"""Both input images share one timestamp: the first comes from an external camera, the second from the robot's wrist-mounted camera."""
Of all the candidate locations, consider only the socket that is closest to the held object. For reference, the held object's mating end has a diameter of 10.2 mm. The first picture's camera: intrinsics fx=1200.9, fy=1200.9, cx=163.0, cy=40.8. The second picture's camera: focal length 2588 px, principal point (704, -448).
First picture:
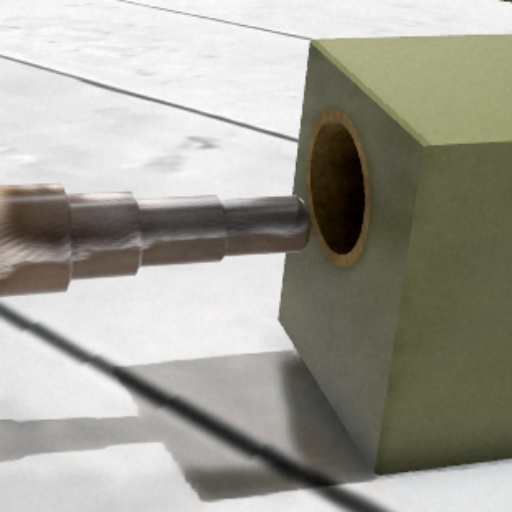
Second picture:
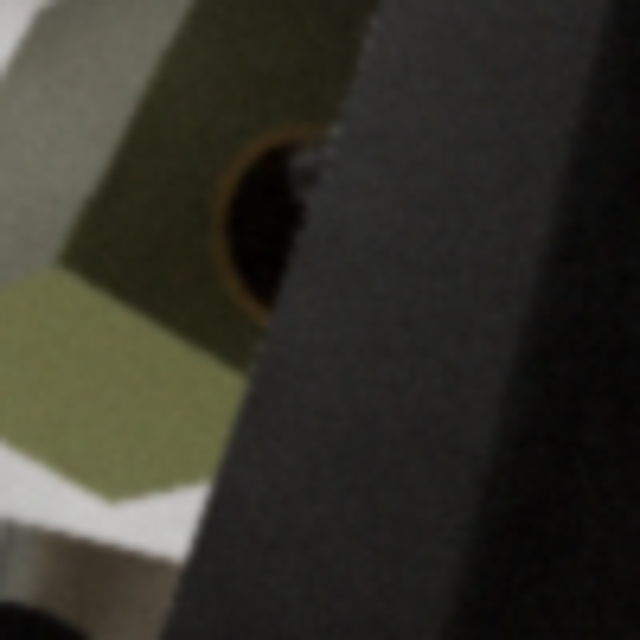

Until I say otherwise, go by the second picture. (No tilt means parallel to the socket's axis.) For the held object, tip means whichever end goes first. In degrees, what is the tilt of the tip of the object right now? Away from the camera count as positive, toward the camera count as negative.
-3°

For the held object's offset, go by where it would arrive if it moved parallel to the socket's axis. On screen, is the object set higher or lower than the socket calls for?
higher

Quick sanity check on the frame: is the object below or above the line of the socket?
Above
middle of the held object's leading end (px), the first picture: (303, 223)
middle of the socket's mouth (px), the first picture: (336, 187)
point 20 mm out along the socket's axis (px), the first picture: (151, 198)
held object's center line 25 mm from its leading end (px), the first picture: (59, 237)
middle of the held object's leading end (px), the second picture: (316, 174)
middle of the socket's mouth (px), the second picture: (308, 230)
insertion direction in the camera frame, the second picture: [-0.57, 0.36, 0.74]
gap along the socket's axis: 5 mm
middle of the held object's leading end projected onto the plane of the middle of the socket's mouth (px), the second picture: (289, 185)
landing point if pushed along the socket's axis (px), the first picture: (345, 220)

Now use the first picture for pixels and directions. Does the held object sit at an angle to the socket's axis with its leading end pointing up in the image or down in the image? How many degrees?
down, 1 degree
